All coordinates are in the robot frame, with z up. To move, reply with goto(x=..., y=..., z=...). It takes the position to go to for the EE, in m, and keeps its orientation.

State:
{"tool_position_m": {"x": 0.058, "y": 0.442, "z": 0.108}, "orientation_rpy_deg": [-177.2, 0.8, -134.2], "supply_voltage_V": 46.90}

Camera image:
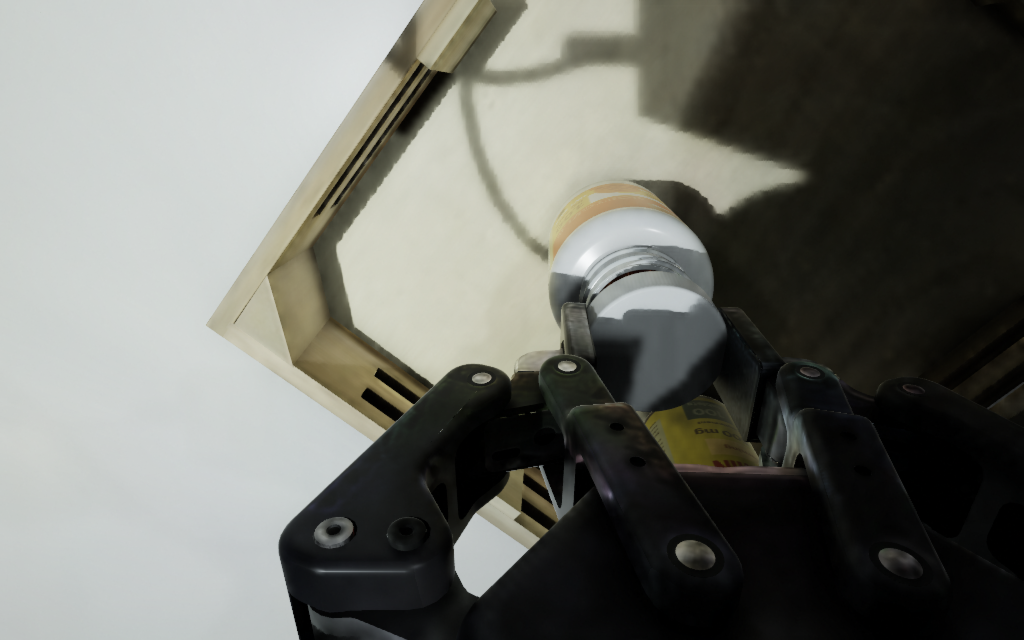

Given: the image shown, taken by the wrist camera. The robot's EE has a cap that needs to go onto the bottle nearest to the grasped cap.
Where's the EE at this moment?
{"x": 0.058, "y": 0.442, "z": 0.108}
